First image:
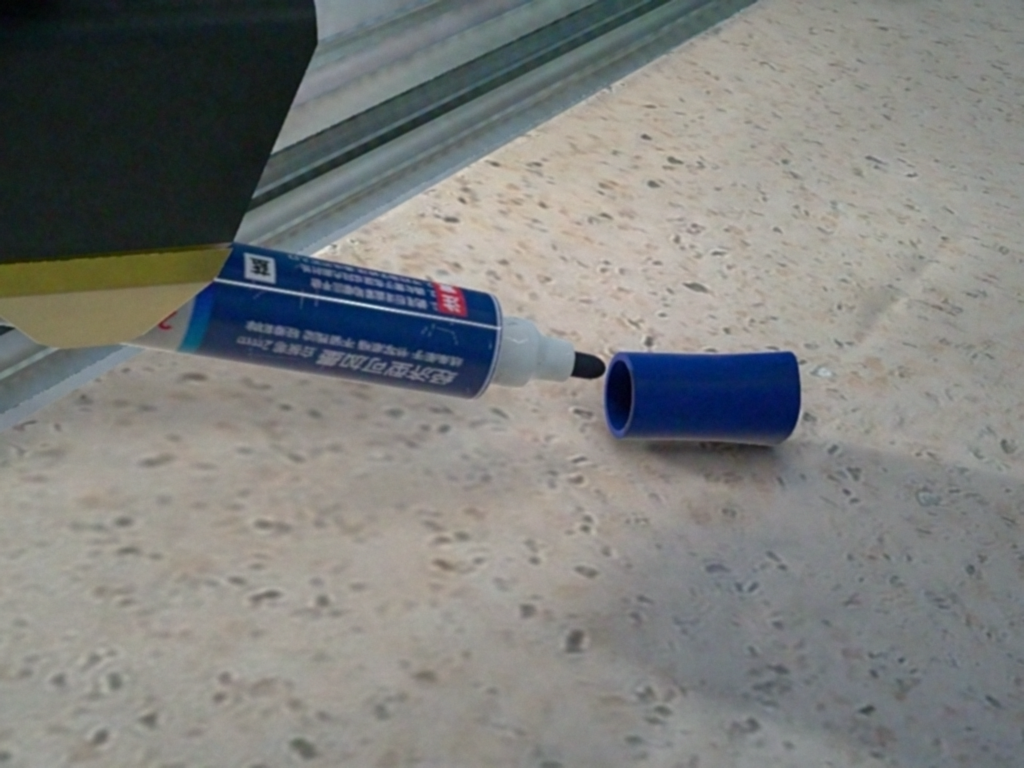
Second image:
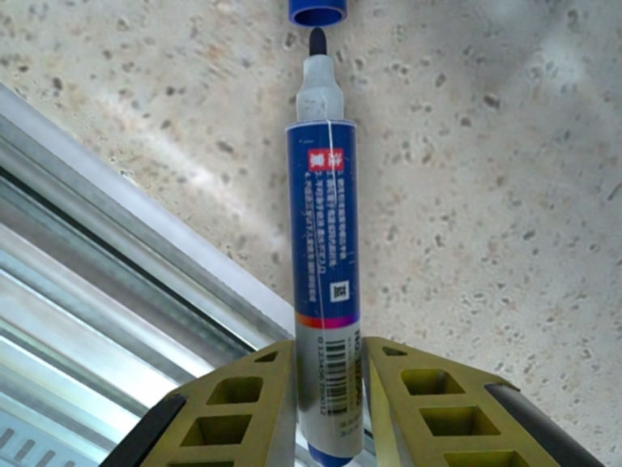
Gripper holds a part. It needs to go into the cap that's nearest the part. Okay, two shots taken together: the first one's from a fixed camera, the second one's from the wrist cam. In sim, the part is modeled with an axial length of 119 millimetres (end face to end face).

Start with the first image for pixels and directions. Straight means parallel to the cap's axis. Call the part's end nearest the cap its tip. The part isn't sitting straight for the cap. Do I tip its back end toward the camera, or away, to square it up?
Away
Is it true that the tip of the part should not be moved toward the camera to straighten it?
No
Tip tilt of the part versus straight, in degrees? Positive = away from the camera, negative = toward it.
+6°
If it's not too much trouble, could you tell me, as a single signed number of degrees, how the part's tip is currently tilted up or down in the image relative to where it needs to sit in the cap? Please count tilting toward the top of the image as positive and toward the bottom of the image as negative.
-8°
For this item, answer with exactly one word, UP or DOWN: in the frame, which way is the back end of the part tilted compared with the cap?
UP
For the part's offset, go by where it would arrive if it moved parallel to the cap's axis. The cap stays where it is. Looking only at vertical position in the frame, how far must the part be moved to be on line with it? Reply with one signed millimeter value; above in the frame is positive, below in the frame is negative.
-4 mm
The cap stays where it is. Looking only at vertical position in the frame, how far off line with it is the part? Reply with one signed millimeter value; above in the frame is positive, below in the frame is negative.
+4 mm
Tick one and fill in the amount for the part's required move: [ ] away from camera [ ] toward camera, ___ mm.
Away from camera, 2 mm
